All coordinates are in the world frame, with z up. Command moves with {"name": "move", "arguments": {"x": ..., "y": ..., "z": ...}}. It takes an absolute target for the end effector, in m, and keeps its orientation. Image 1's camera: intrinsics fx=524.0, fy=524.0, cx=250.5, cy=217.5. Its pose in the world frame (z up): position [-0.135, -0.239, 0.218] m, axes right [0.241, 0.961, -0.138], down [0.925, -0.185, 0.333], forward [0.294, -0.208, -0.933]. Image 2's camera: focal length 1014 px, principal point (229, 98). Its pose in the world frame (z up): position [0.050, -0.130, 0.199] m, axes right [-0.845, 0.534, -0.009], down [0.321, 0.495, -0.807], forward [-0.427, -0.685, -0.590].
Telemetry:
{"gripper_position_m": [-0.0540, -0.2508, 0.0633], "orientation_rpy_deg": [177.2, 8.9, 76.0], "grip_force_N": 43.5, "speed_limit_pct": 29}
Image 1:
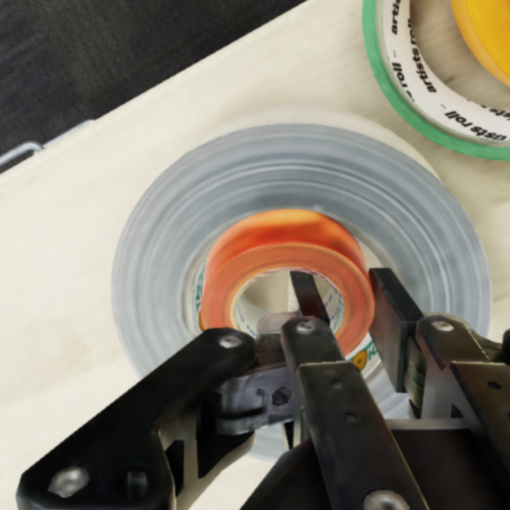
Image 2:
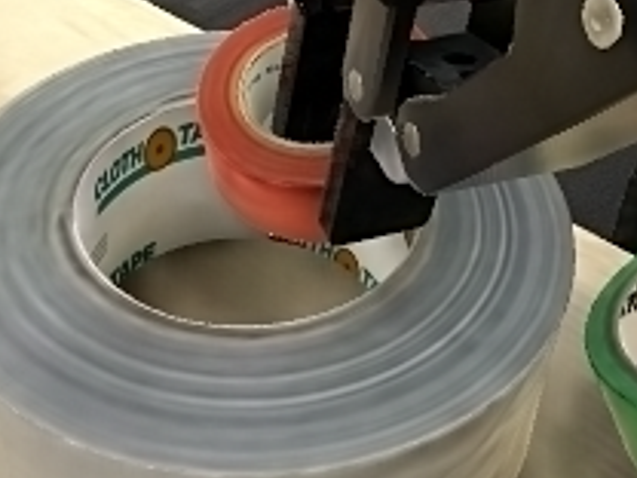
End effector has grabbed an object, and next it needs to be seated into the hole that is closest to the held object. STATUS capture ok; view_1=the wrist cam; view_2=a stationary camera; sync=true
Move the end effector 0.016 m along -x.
{"name": "move", "arguments": {"x": -0.0700, "y": -0.2508, "z": 0.0633}}
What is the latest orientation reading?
[177.2, 8.9, 76.0]
